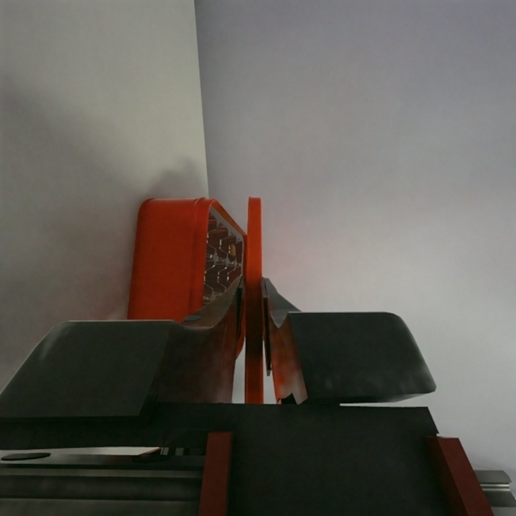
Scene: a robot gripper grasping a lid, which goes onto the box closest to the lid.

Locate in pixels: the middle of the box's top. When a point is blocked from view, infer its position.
(233, 295)
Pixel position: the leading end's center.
(251, 303)
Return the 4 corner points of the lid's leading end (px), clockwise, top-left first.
(248, 183), (254, 260), (253, 380), (241, 449)
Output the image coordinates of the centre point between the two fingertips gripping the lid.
(253, 274)
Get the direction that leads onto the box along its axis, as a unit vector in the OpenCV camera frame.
[-0.99, -0.03, 0.14]
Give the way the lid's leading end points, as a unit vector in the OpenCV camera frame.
[-1.00, 0.01, 0.01]
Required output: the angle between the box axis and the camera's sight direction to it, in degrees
75°
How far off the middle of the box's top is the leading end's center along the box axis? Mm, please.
23.7 mm
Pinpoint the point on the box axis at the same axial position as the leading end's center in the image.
(252, 296)
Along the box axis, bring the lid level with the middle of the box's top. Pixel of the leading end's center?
(232, 302)
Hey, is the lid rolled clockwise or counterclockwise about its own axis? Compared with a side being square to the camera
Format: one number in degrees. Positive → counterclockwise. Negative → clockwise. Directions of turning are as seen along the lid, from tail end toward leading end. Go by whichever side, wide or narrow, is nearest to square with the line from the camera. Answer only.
-10
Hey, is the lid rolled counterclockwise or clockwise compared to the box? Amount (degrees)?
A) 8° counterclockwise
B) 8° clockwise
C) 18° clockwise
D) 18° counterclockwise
C
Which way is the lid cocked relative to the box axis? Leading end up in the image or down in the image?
Down
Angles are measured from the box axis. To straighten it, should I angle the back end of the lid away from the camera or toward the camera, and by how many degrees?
Toward the camera, 7 degrees
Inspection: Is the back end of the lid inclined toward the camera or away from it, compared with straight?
The back end is inclined 7° away from the camera.
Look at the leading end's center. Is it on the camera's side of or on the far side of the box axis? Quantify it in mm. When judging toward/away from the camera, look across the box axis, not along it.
Can't tell exactly from this view: somewhere between 10.0 mm to the camera's side and 10.0 mm to the far side. A closer look or another angle would help.
